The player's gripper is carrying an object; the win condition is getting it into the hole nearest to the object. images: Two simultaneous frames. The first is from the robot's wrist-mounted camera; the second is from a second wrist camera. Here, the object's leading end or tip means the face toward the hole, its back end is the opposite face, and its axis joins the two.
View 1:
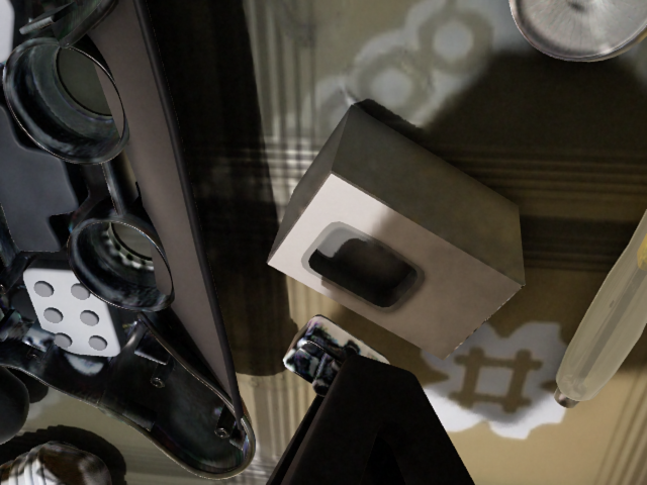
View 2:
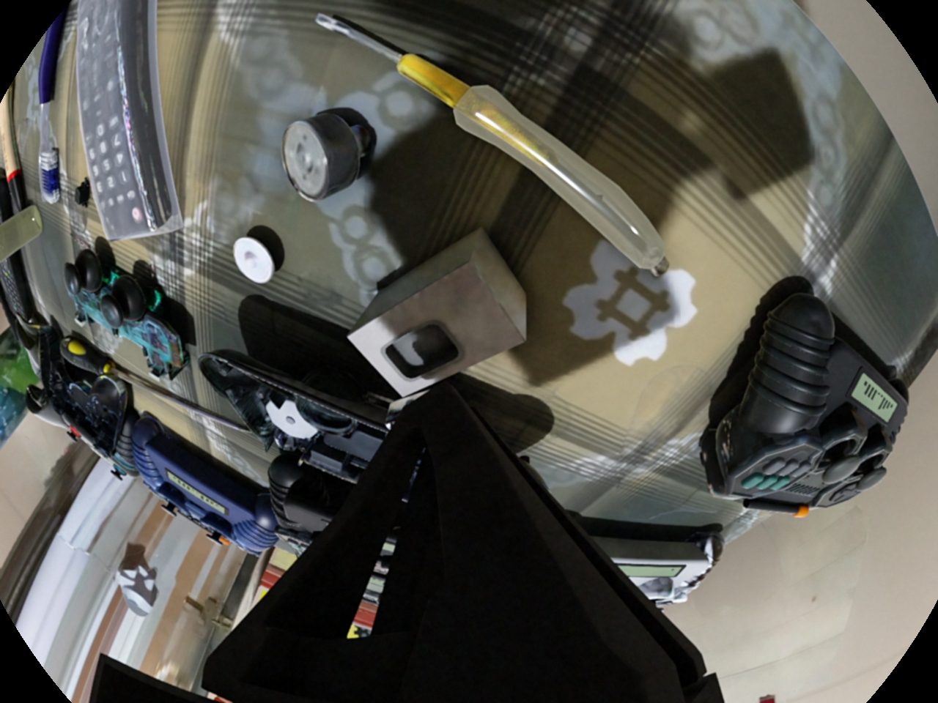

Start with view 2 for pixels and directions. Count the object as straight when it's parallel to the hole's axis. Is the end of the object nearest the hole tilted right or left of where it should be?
right
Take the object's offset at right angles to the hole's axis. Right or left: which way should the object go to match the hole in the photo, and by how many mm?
Left, 6 mm
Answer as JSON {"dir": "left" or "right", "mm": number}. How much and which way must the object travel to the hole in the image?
{"dir": "left", "mm": 6}
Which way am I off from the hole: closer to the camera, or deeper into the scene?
Deeper into the scene.
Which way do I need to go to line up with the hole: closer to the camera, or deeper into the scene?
Closer to the camera.
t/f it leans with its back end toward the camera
false
